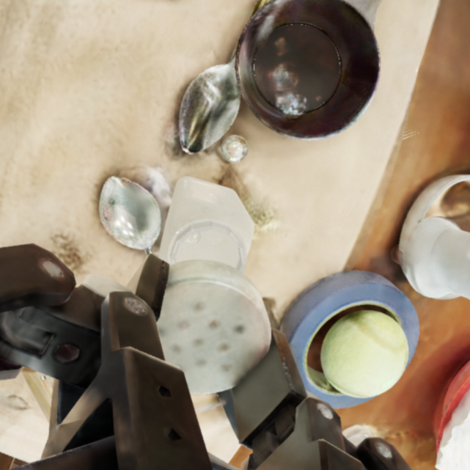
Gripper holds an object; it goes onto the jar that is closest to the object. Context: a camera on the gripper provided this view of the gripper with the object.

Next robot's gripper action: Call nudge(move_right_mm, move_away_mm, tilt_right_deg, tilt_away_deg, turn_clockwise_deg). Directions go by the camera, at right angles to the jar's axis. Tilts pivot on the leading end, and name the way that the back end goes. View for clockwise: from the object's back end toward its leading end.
nudge(5.1, 7.1, 1, -1, 0)
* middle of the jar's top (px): [208, 262]
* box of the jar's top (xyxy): [170, 226, 245, 296]
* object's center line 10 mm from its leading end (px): [200, 331]
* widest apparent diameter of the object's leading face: 128 px
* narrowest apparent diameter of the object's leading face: 110 px
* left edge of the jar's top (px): [170, 266]
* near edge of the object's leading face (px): [193, 256]
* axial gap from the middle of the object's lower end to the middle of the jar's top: 69 mm
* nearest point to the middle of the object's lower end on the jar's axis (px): [218, 333]
